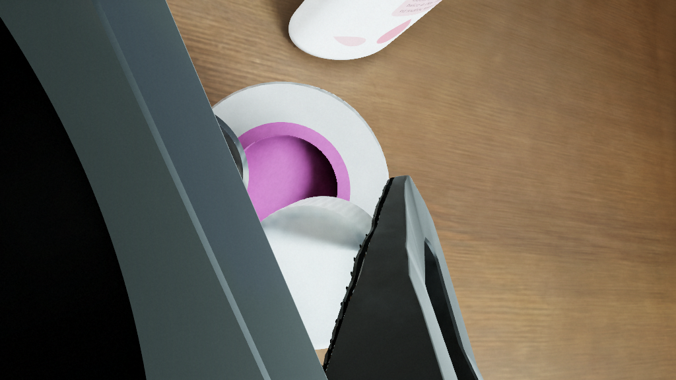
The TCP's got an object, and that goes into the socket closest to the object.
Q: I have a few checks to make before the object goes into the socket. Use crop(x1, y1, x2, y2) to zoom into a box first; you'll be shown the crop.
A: crop(130, 20, 490, 380)
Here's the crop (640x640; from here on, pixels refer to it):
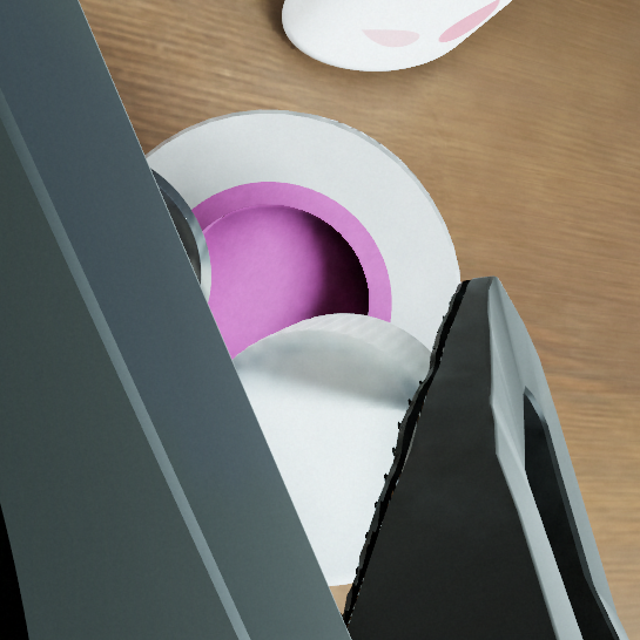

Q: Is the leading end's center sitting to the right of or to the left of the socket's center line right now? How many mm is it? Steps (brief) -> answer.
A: Leading end at [347, 430], socket at [270, 303]
Gap along the axis ≈ 35.1 mm
Pushed straight in, it lands at [355, 368]
Its miss has a component of 83.7 px right
Scale that way ≈ 6.31 px/mm
Offset = 83.7 / 6.31 = 13.3 mm
=> 13.3 mm right

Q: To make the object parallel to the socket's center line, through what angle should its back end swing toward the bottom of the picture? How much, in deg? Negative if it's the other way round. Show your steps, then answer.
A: Leading end at [347, 430]
10 mm back along its center line: [326, 448]
If it were straight, that would be at [344, 454]
The difference has a component of 5.2 px toward the top of the picture
At about 8.21 px/mm, that's 5.2 / 8.21 = 0.6 mm
Its back end leans asin(0.6 / 10) = 3° that way, so its leading end points toward the bottom of the picture
=> 3

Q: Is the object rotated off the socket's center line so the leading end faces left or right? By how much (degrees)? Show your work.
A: Leading end at [347, 430]
10 mm back along its center line: [326, 448]
If it were straight, that would be at [344, 454]
The difference has a component of 17.6 px left
At about 8.53 px/mm, that's 17.6 / 8.53 = 2.1 mm
Its back end leans asin(2.1 / 10) = 12° that way, so its leading end points right
=> 12° right

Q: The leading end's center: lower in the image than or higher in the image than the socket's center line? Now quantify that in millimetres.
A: 10.5 mm lower

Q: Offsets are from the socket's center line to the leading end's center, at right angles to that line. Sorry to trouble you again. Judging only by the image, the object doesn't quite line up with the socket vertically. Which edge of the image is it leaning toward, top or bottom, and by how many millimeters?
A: Bottom, 10.5 mm

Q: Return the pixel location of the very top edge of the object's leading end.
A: [348, 312]

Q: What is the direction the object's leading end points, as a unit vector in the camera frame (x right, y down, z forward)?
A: [0.22, -0.10, 0.97]
